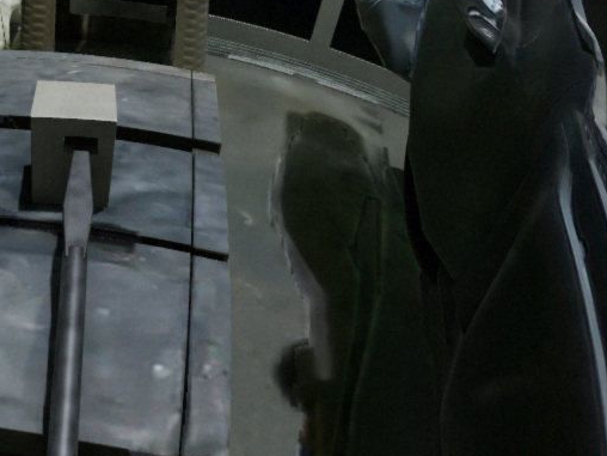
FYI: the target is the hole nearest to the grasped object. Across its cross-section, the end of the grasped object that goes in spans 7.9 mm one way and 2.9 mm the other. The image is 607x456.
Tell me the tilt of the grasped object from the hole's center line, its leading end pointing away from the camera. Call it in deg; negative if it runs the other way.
-7
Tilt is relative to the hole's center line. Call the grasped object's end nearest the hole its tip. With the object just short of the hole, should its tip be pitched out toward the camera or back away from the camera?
Back away from the camera
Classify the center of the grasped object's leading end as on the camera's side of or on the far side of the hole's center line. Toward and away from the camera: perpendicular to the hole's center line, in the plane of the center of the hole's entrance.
Camera's side
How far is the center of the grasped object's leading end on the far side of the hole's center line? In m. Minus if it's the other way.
-0.0022
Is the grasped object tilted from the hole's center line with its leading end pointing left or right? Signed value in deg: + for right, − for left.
0
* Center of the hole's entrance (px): [81, 145]
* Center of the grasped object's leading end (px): [81, 151]
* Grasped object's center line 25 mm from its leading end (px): [78, 199]
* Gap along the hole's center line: 0.0082 m
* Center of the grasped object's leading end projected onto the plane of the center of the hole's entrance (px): [81, 140]
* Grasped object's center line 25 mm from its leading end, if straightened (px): [79, 191]
